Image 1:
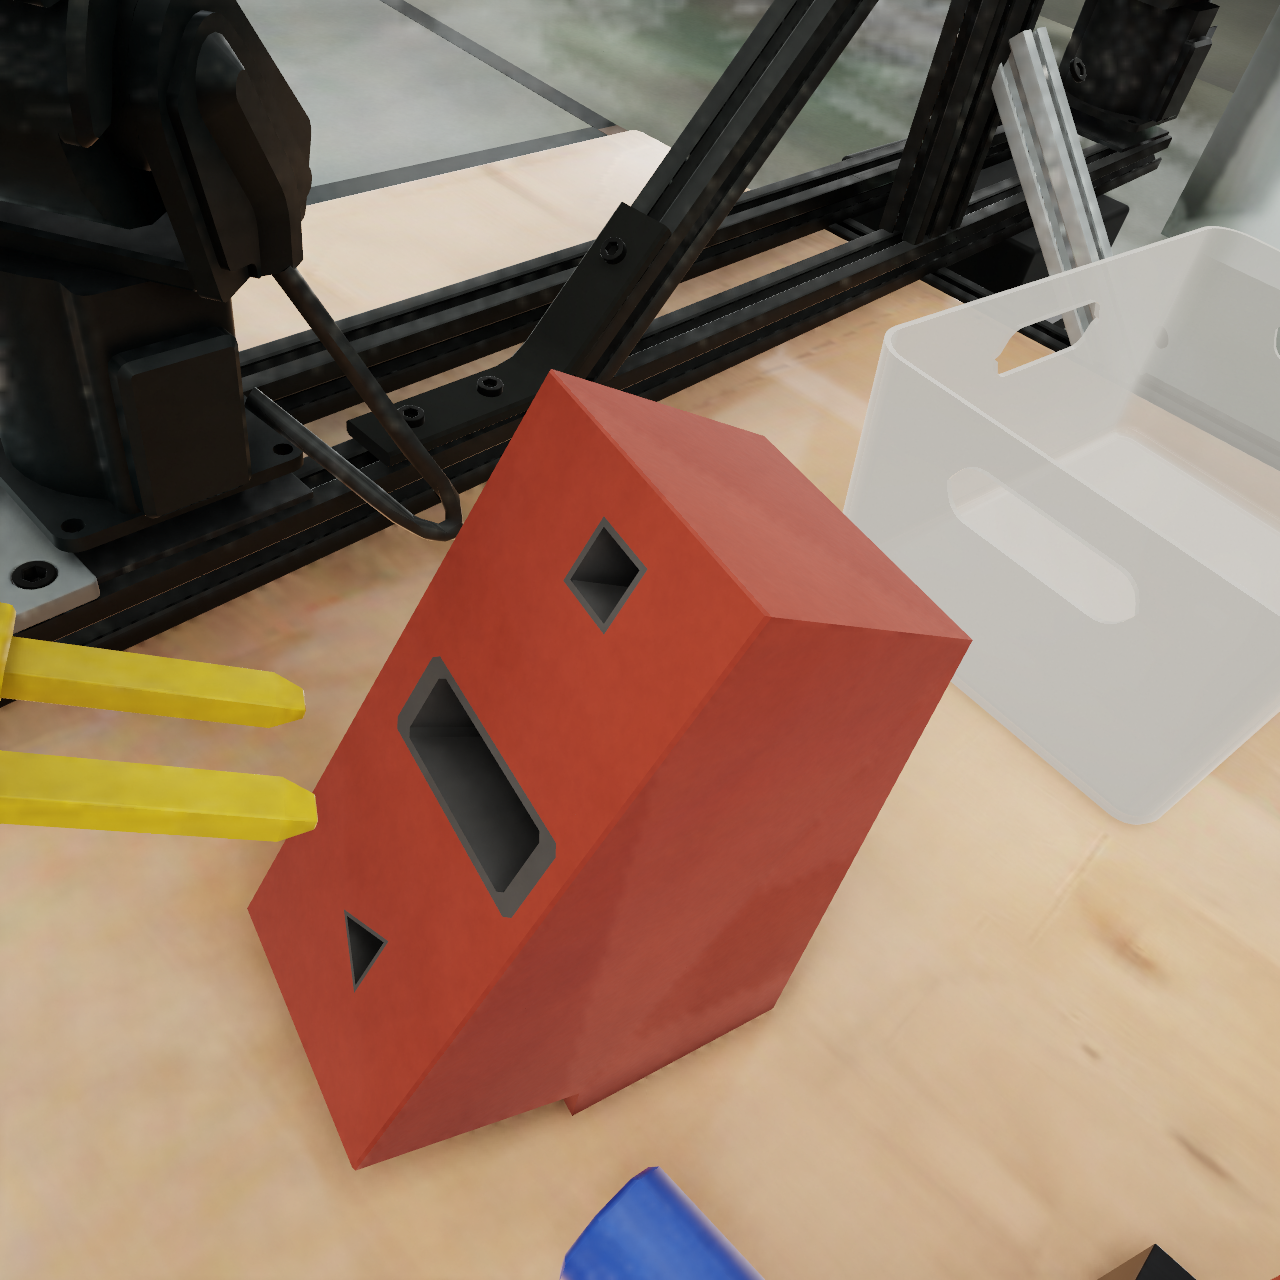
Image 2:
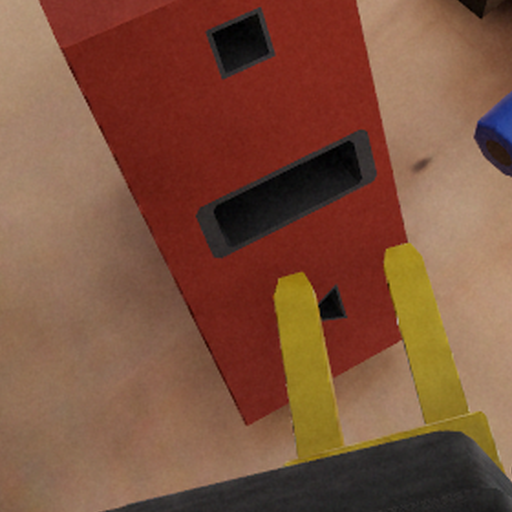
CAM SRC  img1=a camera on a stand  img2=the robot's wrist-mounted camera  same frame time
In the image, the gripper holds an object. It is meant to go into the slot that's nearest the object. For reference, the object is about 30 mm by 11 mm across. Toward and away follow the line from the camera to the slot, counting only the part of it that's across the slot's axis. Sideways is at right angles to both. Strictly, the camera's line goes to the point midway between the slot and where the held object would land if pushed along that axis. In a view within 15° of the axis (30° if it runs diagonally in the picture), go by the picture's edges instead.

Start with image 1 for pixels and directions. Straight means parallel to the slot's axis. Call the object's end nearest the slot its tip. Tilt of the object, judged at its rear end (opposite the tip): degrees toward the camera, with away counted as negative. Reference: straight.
-17°
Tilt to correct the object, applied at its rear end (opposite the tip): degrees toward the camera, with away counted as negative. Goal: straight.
17°
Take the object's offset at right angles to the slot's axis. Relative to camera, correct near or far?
Far
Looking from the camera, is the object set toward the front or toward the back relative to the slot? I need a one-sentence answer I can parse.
It is set toward the front.
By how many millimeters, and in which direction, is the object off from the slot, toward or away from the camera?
4 mm toward the camera
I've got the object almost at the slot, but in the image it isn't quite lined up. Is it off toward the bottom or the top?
top
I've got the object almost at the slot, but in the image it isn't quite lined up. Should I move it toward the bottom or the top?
bottom
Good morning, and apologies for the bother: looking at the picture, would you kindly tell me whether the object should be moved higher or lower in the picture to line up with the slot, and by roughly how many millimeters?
Lower, by 4 mm
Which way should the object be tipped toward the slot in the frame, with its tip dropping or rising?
rising
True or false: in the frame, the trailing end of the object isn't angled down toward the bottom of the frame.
True
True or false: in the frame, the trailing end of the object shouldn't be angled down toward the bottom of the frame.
False
